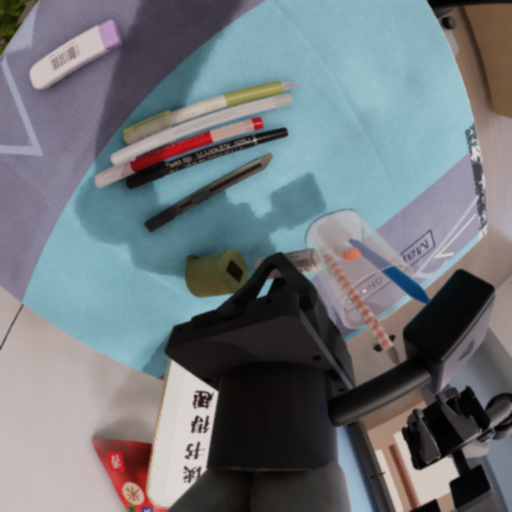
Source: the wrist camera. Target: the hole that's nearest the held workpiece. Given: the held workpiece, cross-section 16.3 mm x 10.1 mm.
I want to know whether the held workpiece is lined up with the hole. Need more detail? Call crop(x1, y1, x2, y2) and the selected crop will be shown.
crop(220, 200, 340, 320)
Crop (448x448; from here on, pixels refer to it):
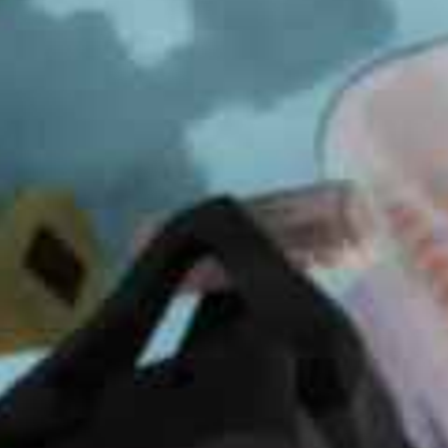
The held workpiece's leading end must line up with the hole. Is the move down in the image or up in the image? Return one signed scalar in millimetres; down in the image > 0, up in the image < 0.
-2.9
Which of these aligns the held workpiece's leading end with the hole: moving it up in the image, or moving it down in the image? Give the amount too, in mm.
Up, 2.9 mm
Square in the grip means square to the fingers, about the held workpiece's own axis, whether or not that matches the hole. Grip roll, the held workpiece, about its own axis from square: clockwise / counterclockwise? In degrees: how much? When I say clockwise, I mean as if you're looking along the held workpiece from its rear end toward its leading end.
Counterclockwise, 7°
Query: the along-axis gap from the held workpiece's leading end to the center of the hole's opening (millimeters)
26.8 mm
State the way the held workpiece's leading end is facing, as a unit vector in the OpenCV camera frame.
[-0.81, 0.17, 0.57]
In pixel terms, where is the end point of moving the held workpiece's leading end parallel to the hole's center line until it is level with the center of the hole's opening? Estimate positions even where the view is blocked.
(55, 279)
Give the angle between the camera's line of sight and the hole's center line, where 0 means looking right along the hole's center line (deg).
49°
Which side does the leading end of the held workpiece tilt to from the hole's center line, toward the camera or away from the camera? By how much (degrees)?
Toward, 1°
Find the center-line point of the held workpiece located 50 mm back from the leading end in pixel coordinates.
(360, 222)
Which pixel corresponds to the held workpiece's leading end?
(147, 260)
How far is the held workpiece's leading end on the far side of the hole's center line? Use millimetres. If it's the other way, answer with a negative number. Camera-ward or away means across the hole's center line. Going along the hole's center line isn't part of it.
-1.2
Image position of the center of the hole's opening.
(56, 266)
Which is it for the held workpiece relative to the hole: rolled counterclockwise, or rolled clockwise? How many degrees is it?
0°
